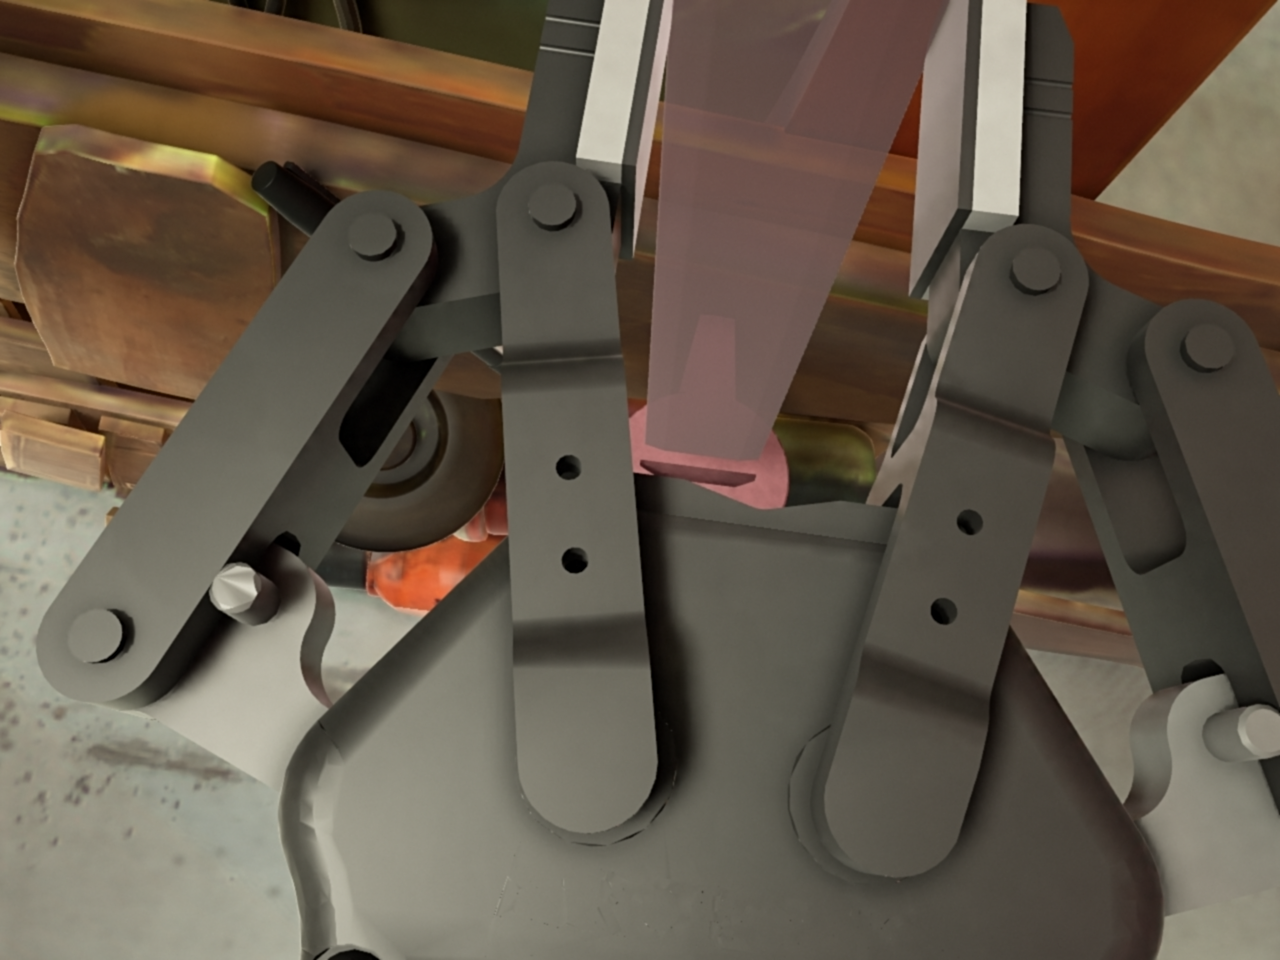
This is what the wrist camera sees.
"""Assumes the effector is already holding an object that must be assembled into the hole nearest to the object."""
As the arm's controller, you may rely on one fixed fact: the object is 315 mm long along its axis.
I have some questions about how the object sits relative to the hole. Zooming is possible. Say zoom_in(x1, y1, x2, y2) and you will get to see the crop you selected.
zoom_in(480, 140, 880, 540)
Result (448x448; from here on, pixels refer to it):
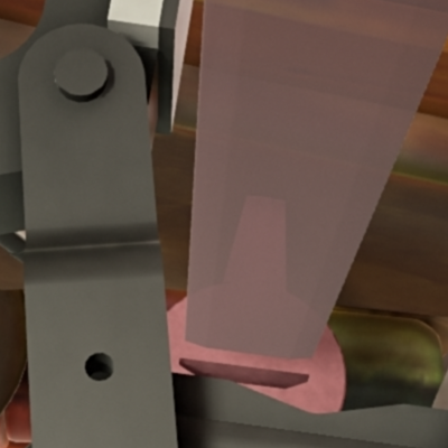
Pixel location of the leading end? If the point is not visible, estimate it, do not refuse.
(248, 349)
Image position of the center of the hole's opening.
(243, 374)
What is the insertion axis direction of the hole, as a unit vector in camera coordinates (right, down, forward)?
[-0.01, 0.33, 0.94]
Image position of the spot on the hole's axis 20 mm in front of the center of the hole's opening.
(247, 350)
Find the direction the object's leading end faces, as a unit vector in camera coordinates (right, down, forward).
[-0.01, 0.24, 0.97]
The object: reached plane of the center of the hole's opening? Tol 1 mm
No
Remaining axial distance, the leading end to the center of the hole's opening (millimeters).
30 mm
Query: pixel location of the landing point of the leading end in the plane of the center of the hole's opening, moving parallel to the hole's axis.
(242, 385)
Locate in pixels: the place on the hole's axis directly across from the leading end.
(249, 338)
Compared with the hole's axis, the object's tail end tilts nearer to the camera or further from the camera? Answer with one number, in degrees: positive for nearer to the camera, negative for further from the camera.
+5
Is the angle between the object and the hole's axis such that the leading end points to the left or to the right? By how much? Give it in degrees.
Left, 1°
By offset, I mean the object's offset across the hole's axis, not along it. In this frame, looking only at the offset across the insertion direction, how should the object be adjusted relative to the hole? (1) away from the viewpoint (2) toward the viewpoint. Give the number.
1
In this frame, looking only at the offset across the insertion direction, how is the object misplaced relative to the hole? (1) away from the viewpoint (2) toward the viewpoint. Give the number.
2
